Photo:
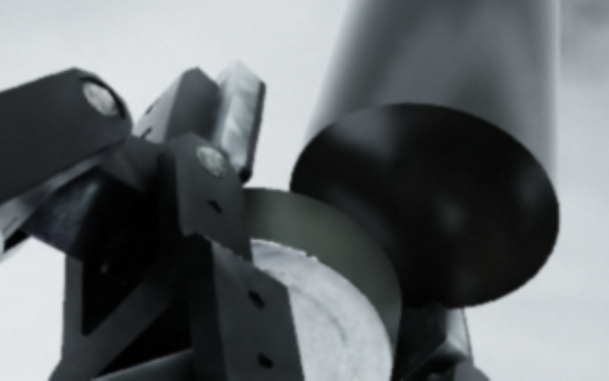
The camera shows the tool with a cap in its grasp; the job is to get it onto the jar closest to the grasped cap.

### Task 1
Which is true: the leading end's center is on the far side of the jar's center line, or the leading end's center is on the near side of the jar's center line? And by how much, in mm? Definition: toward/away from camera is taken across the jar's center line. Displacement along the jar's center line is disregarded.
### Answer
far side, 20.4 mm
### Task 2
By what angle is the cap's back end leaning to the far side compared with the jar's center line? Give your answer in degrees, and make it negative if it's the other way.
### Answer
-3.0
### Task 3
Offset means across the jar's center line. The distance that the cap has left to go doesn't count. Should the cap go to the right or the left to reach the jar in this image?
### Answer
The right
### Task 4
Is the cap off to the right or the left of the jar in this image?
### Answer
The left
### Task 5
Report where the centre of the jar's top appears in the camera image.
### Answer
[420, 213]
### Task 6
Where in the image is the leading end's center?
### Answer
[274, 289]
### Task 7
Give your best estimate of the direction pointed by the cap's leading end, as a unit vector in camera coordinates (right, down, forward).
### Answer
[0.20, -0.48, 0.85]
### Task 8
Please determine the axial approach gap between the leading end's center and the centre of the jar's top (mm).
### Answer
3.0 mm
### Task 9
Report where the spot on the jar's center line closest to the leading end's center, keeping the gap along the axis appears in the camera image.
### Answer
[418, 226]
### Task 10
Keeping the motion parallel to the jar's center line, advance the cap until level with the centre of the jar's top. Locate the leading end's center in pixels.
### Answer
[278, 276]
